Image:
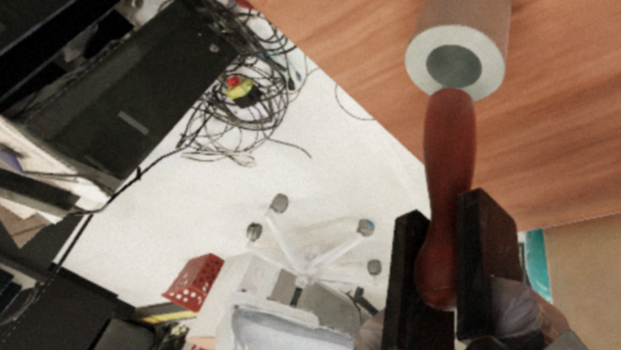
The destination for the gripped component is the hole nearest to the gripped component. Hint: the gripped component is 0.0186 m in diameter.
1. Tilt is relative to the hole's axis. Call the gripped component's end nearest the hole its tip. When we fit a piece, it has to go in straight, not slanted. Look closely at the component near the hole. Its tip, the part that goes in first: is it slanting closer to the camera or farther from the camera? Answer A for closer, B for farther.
B
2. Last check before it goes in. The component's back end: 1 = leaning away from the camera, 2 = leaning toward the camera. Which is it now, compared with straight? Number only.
2
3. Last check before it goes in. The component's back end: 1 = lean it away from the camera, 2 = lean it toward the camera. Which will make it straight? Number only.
1
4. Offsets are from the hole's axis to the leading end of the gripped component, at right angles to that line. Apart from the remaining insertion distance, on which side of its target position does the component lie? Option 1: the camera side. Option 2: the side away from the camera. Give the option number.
2
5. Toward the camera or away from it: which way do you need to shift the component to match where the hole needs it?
Toward
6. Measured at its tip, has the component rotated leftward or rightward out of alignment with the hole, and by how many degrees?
Leftward, 8°
